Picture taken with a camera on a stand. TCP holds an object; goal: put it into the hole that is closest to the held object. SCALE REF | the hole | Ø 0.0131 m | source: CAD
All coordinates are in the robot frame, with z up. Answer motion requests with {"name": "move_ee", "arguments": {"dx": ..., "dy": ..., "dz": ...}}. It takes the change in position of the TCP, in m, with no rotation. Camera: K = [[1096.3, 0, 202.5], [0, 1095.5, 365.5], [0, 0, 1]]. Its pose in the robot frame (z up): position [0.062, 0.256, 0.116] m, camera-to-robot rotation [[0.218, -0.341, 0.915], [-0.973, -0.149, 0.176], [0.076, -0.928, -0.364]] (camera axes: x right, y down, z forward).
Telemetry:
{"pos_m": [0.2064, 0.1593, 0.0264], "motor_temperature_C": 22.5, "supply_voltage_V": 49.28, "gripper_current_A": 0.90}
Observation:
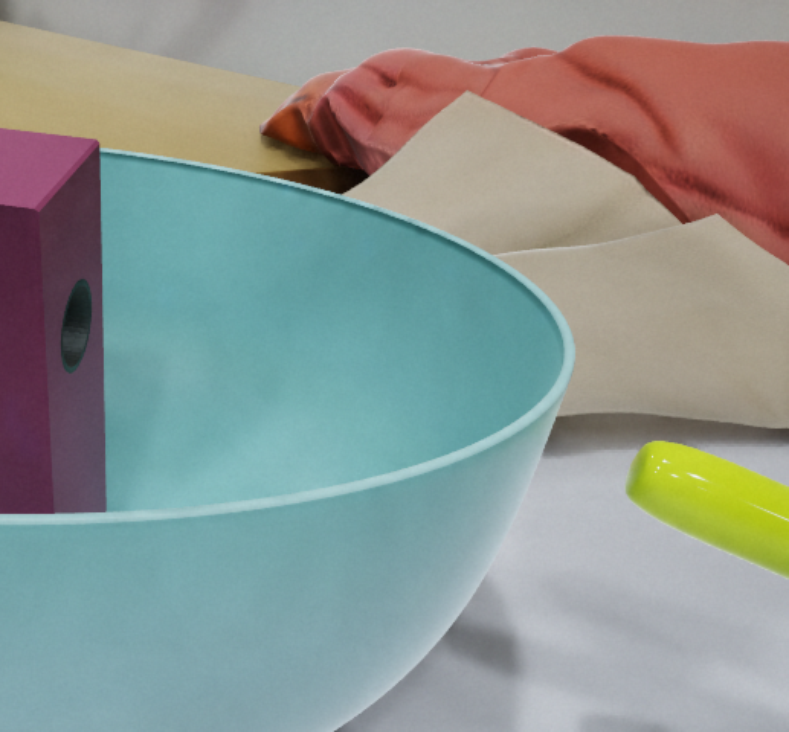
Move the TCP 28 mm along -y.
{"name": "move_ee", "arguments": {"dx": 0.0000, "dy": -0.0280, "dz": 0.0000}}

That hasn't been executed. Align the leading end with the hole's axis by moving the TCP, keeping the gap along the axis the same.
{"name": "move_ee", "arguments": {"dx": 0.0080, "dy": 0.0000, "dz": 0.0055}}
